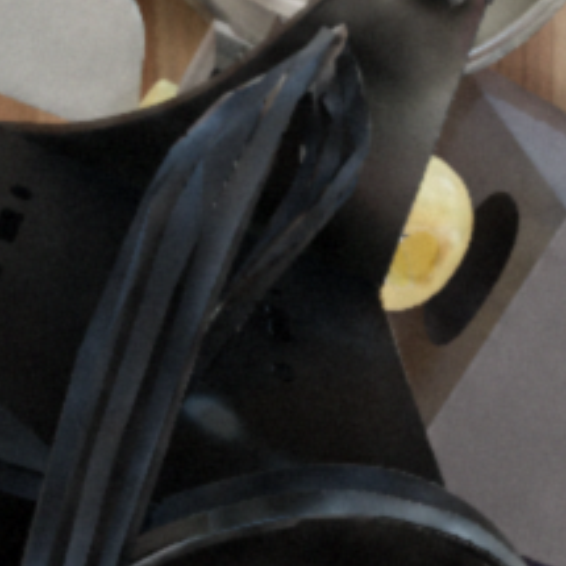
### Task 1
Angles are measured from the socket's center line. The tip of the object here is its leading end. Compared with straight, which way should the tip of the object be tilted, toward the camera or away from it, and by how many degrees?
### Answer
Away from the camera, 6.1°

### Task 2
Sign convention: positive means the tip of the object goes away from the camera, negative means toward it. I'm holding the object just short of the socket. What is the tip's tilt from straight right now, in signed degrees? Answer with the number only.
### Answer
-6.1

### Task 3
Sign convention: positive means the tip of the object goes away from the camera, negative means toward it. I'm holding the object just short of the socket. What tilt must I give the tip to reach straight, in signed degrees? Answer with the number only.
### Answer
6.1
